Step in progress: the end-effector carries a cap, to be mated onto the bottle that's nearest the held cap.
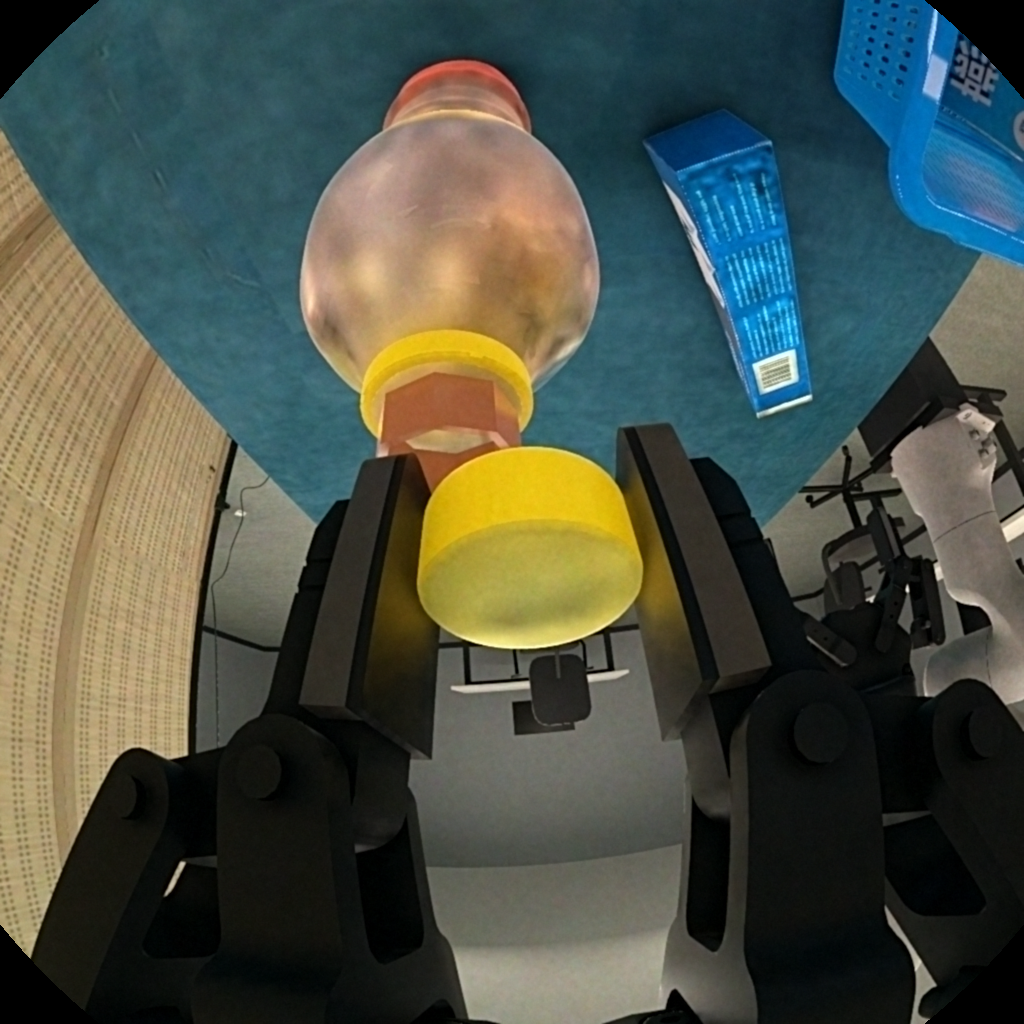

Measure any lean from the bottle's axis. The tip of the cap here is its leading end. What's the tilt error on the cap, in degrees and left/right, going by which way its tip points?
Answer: 2.0° right
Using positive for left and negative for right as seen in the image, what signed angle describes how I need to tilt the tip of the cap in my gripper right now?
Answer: 2.0°
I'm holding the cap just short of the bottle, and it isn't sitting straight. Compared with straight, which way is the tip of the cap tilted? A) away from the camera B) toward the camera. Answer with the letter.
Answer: A
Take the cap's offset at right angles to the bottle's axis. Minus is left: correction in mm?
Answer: -11.5 mm
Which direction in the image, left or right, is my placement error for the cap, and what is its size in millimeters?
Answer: Right, 11.5 mm
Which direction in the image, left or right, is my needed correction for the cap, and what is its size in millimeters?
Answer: Left, 11.5 mm
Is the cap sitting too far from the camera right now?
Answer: No
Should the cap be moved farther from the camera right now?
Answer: Yes
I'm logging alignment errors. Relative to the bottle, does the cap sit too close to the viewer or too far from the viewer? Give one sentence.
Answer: It sits too close to the viewer.
